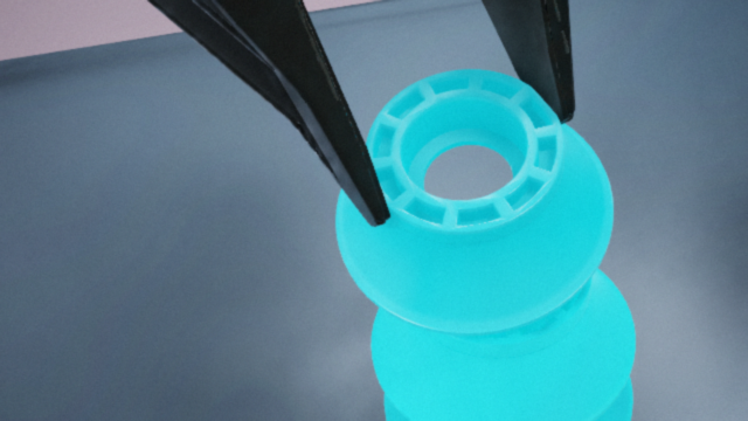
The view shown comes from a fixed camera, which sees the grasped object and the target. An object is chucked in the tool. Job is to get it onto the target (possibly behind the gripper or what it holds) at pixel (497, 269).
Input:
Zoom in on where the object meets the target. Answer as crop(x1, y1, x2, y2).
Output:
crop(240, 10, 640, 410)
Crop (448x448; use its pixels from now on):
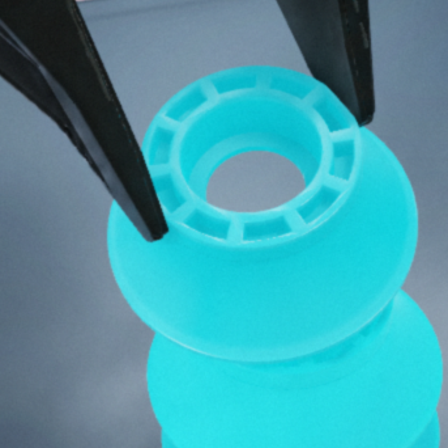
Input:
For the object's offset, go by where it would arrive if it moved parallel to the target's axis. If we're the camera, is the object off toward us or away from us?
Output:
away from us
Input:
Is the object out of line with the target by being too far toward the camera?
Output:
No
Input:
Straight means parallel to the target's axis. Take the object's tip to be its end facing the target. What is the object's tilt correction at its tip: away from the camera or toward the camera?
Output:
The tip needs 10° toward the camera.
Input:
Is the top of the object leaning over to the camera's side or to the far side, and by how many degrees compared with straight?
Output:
To the camera's side, 10 degrees.
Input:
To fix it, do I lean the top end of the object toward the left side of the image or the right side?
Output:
Right side
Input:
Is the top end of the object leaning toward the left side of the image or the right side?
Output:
Left side
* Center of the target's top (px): (287, 289)
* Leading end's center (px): (260, 225)
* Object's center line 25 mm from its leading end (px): (250, 154)
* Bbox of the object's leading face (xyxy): [108, 103, 416, 364]
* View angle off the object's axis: 33 degrees
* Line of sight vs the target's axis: 41 degrees
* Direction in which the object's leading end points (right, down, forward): [0.14, 0.54, 0.83]
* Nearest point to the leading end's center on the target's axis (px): (286, 265)
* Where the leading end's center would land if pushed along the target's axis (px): (262, 249)
